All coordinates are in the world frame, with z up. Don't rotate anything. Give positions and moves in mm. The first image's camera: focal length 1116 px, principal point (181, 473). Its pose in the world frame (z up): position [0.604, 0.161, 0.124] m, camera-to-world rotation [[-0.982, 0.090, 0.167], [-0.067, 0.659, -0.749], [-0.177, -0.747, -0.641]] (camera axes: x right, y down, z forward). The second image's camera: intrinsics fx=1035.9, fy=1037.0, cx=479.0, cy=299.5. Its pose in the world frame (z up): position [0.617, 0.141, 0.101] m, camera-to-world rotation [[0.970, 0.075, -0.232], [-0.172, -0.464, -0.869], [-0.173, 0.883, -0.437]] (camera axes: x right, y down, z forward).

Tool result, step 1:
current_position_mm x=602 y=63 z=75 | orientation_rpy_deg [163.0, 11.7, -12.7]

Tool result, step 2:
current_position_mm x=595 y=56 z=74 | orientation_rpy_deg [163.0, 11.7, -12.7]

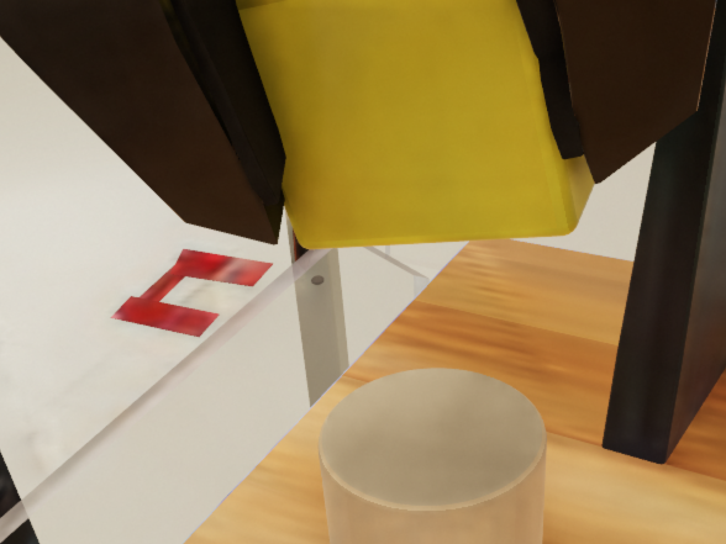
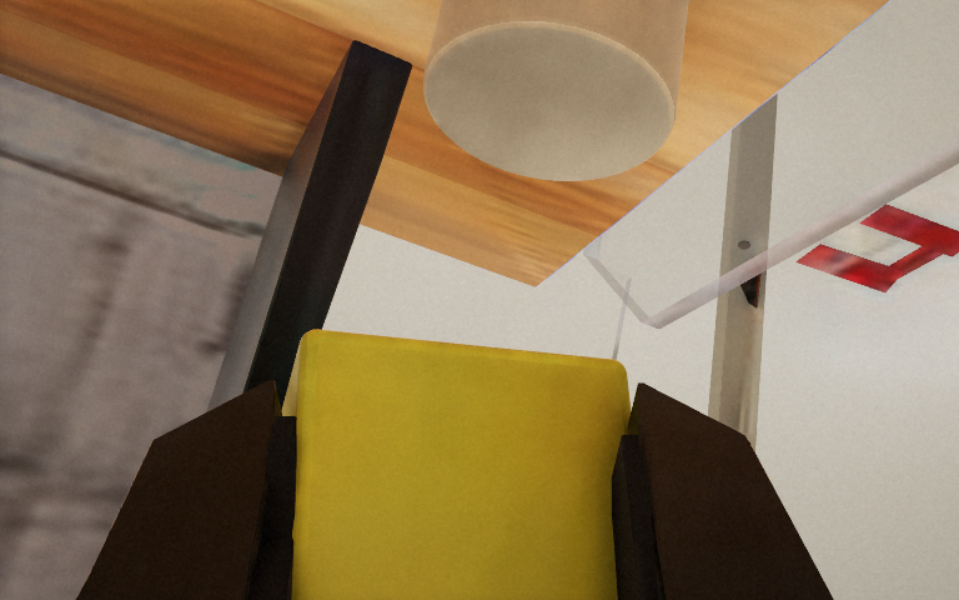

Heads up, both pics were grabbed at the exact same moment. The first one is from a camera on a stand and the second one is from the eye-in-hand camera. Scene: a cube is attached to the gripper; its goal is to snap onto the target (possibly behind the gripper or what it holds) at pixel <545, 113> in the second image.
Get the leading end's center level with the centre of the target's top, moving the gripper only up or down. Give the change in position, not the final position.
x=0 y=0 z=-37

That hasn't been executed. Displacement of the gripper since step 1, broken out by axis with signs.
x=-7 y=-7 z=-1
